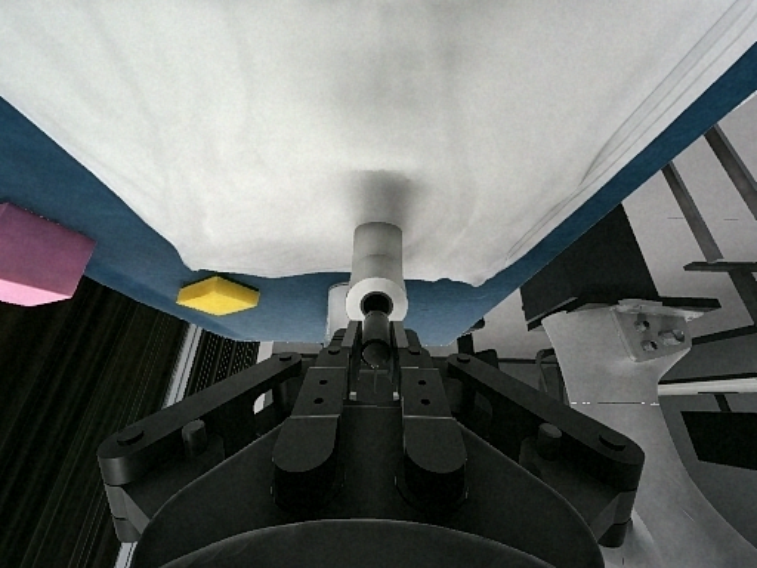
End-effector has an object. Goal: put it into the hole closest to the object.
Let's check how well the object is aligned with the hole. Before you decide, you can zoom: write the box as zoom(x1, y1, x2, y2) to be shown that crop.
zoom(290, 230, 440, 380)
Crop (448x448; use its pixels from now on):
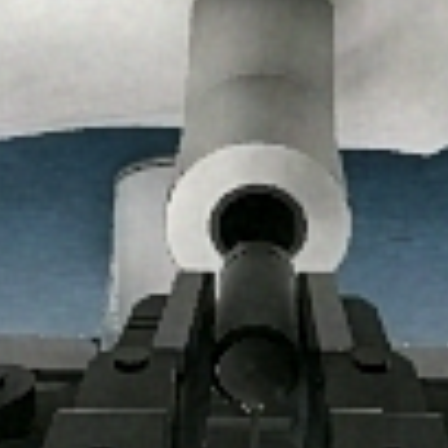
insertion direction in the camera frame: [0.00, -0.41, 0.91]

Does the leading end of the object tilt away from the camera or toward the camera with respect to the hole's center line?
away

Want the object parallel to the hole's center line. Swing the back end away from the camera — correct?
yes

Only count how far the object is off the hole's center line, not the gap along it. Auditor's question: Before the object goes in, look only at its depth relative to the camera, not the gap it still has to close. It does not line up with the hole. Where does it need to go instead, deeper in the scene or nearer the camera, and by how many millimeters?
Deeper in the scene, 2.5 mm
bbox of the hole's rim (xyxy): [218, 192, 297, 262]
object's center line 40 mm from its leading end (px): [255, 359]
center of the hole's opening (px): [257, 228]
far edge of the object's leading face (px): [257, 311]
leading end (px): [257, 275]
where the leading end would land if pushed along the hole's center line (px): [258, 219]
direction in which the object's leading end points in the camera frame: [0.00, -0.21, 0.98]
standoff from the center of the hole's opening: 25.5 mm

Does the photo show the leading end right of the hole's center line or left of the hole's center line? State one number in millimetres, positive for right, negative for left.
0.1
